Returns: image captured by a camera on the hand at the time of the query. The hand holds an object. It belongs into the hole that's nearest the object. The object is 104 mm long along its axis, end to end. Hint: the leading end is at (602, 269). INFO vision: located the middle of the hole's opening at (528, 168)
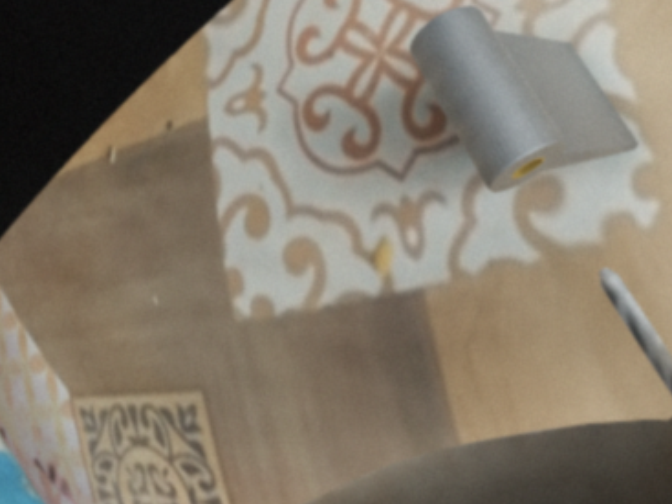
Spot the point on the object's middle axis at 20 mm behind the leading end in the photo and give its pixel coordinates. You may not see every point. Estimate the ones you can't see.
(645, 335)
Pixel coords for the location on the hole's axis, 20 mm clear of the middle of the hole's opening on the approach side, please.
(568, 232)
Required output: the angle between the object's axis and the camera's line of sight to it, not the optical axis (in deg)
81°
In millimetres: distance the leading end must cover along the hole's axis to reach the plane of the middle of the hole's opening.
32.7 mm
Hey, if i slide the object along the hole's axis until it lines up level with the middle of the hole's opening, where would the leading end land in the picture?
(535, 163)
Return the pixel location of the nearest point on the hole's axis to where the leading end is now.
(595, 274)
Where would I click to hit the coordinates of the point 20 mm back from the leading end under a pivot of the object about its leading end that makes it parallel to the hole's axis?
(645, 336)
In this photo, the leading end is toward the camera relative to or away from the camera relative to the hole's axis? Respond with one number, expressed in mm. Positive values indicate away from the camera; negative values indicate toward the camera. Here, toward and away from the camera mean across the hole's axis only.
-0.5
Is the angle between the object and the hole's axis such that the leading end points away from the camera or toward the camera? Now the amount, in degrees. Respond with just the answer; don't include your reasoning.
Away, 5°
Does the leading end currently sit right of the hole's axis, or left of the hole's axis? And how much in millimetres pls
Right, 2.2 mm
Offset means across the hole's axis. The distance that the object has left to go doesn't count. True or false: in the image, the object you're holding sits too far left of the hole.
False
